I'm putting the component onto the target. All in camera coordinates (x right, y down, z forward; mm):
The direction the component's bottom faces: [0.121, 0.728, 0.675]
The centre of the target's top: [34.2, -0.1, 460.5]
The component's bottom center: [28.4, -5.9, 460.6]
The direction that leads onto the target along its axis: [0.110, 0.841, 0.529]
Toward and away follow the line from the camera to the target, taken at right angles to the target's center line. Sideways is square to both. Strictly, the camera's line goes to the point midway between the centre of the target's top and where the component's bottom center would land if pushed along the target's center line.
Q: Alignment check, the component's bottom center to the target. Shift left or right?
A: right

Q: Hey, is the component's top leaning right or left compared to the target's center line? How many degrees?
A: left, 1°

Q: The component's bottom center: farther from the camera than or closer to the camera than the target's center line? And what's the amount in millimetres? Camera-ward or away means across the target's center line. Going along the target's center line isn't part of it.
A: farther, 3.1 mm

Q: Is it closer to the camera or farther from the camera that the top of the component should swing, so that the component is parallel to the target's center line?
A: farther
